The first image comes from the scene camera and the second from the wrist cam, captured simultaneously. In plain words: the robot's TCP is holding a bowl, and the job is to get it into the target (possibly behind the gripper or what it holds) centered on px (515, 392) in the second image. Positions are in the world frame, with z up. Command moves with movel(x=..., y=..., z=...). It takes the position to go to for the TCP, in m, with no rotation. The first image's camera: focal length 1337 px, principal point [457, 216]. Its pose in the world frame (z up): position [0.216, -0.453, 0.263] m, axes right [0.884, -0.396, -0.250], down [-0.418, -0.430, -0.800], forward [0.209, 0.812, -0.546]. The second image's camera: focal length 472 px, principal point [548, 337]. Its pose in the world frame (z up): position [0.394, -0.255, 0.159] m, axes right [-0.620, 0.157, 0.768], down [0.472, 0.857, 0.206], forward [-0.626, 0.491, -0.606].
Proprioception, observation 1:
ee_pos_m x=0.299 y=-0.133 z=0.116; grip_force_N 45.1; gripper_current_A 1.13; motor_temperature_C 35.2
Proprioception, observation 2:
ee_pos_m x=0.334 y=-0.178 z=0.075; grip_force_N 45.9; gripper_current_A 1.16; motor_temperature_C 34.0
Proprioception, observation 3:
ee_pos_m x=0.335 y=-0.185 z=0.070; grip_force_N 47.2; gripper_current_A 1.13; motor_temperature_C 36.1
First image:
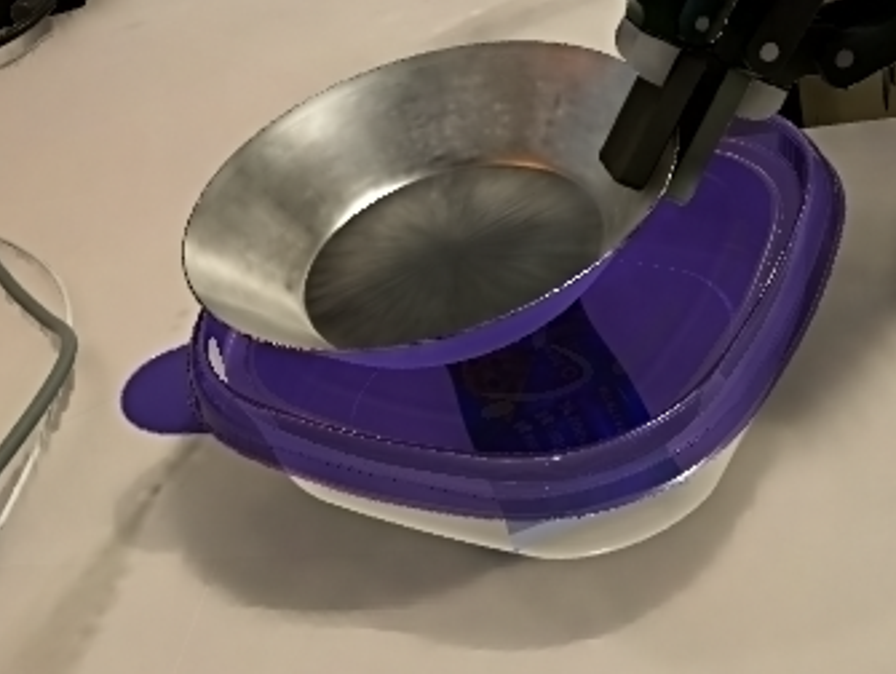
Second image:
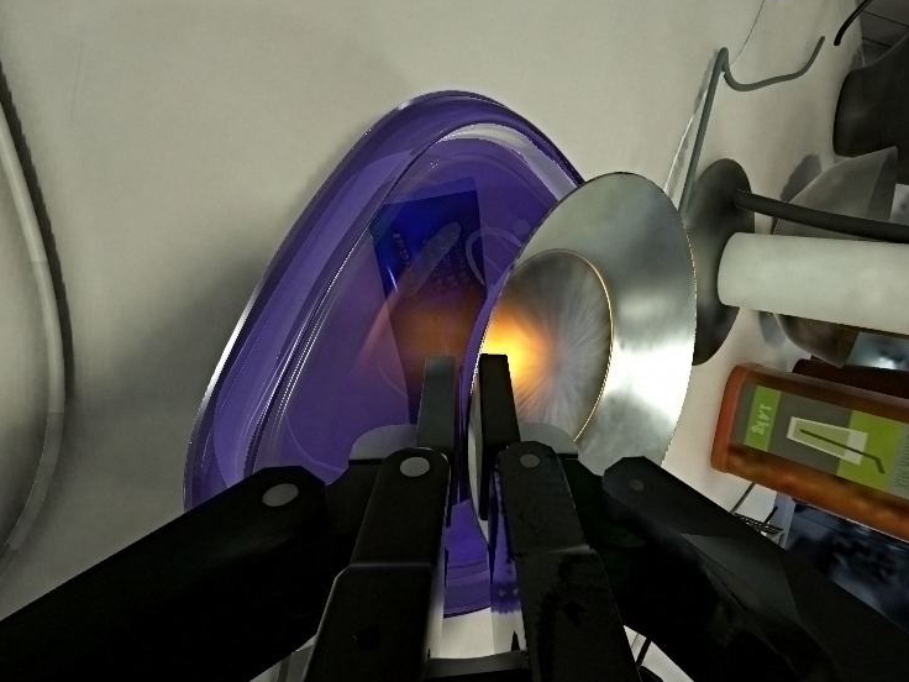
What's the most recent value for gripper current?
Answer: 1.13 A
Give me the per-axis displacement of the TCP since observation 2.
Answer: x=0.001 y=-0.007 z=-0.005
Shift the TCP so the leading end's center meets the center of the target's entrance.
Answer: movel(x=0.352, y=-0.182, z=0.067)
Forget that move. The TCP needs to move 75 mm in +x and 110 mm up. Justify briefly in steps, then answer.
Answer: Now at x=0.335 y=-0.185 z=0.070
Move by x=0.075 y=0.000 z=0.110
x: 0.335 + 0.075 = 0.410
y: -0.185 + 0.000 = -0.185
z: 0.070 + 0.110 = 0.180
Answer: movel(x=0.410, y=-0.185, z=0.180)
